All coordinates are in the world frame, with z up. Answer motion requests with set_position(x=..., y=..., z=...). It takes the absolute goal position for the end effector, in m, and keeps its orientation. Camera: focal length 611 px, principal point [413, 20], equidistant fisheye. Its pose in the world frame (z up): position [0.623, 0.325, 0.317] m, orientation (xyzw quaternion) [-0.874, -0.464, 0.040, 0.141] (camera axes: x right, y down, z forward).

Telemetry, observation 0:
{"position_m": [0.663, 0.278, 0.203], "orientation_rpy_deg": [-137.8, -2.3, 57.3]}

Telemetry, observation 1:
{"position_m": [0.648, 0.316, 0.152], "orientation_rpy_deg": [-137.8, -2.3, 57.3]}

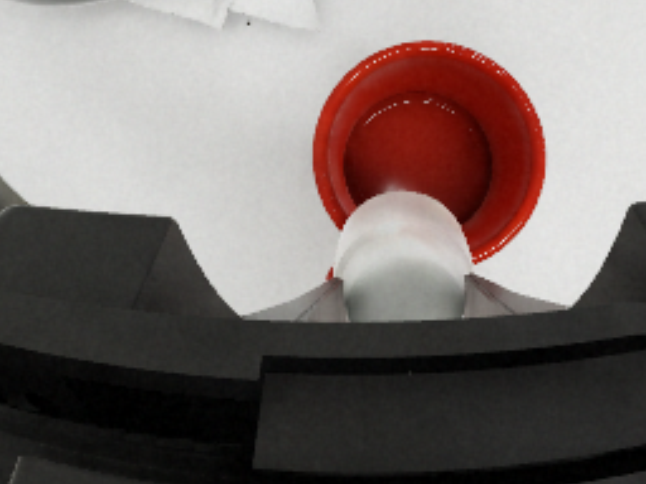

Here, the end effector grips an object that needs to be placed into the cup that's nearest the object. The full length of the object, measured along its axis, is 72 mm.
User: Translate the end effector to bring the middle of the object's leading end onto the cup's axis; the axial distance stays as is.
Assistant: set_position(x=0.625, y=0.346, z=0.152)

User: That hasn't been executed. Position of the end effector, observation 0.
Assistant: [0.663, 0.278, 0.203]

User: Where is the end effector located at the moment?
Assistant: [0.648, 0.316, 0.152]

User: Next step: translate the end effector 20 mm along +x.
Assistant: set_position(x=0.668, y=0.316, z=0.152)
